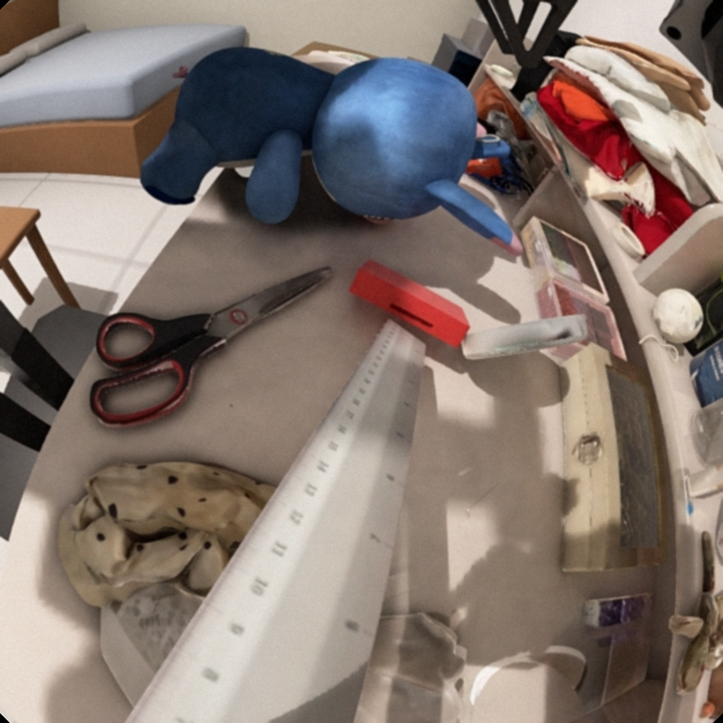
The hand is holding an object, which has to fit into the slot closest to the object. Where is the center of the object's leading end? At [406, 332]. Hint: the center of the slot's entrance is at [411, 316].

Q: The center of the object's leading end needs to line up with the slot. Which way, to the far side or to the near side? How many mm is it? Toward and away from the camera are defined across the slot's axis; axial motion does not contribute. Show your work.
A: Leading end at [406, 332], slot at [411, 316]
Gap along the axis ≈ 2.1 mm
Pushed straight in, it lands at [406, 331]
Its miss has a component of 16.2 px to the far side
Scale that way ≈ 1.35 px/mm
Offset = 16.2 / 1.35 = 12.0 mm
=> Near side, 12.0 mm
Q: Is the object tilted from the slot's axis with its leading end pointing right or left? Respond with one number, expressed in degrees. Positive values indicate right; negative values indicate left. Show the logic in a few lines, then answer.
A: Leading end at [406, 332]
50 mm back along its center line: [398, 354]
If it were straight, that would be at [403, 361]
The difference has a component of 5.0 px left
At about 1.74 px/mm, that's 5.0 / 1.74 = 2.9 mm
Its back end leans asin(2.9 / 50) = 3° that way, so its leading end points right
=> 3
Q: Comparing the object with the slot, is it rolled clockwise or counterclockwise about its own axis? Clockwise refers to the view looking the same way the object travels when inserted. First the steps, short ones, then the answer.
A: Across its leading end, its midline runs from [387, 319] to [425, 346]
Matched to the slot, that would run from [386, 321] to [426, 344]
So it's rolled about 7° clockwise
=> Clockwise
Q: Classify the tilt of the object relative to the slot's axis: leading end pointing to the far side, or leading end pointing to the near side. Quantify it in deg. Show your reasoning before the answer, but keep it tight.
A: If it were straight, the object would be seen about 19° from end-on
It's seen about 15° from end-on
Its back end leans 19 - 15 = 4° to the near side, so its leading end points to the far side
=> Far side, 4 degrees
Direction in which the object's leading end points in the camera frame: [0.21, -0.33, 0.92]
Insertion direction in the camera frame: [0.16, -0.40, 0.90]
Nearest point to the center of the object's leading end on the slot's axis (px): [411, 316]
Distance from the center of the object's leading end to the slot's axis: 12.3 mm
